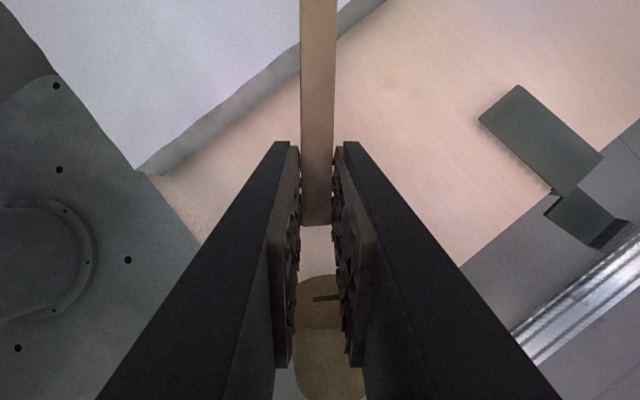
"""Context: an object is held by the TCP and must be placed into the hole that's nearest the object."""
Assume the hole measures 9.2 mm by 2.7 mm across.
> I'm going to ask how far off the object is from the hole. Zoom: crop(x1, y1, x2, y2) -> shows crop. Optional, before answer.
crop(170, 50, 450, 330)
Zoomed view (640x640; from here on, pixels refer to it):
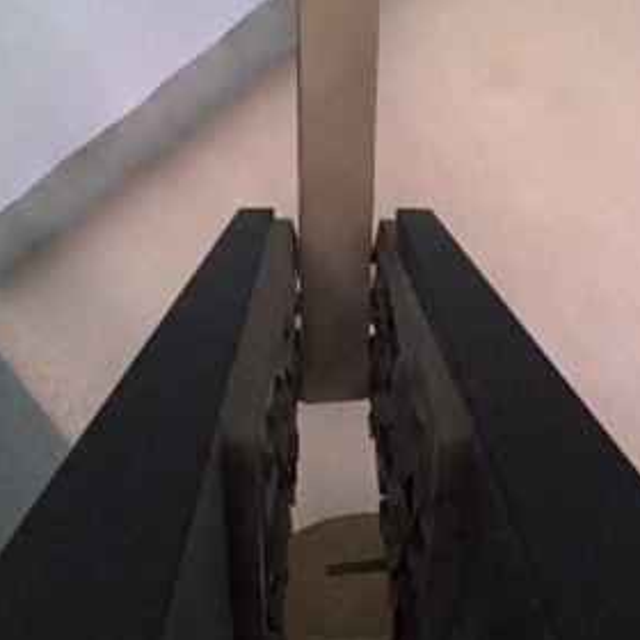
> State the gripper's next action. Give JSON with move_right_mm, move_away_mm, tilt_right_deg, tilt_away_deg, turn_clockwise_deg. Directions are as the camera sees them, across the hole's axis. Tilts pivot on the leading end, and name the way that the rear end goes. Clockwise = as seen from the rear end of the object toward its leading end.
{"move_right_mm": 0.2, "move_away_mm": -0.5, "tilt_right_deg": -7, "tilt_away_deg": 2, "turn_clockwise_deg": 8}
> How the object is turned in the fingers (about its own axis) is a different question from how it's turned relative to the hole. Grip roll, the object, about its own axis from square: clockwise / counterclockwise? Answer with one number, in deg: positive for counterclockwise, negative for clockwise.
8
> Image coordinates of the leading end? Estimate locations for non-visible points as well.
(334, 401)
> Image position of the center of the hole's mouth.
(357, 567)
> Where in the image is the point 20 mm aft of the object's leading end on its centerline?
(335, 242)
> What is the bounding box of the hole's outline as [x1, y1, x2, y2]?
[323, 558, 391, 576]
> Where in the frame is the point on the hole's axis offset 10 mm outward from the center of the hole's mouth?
(349, 502)
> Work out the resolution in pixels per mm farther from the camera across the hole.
4.7
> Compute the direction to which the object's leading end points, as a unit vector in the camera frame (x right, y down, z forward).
[-0.01, 0.94, 0.35]
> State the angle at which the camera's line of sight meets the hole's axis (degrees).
53
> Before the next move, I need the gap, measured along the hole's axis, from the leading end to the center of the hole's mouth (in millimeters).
24.2
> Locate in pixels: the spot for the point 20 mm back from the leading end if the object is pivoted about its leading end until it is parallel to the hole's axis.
(314, 242)
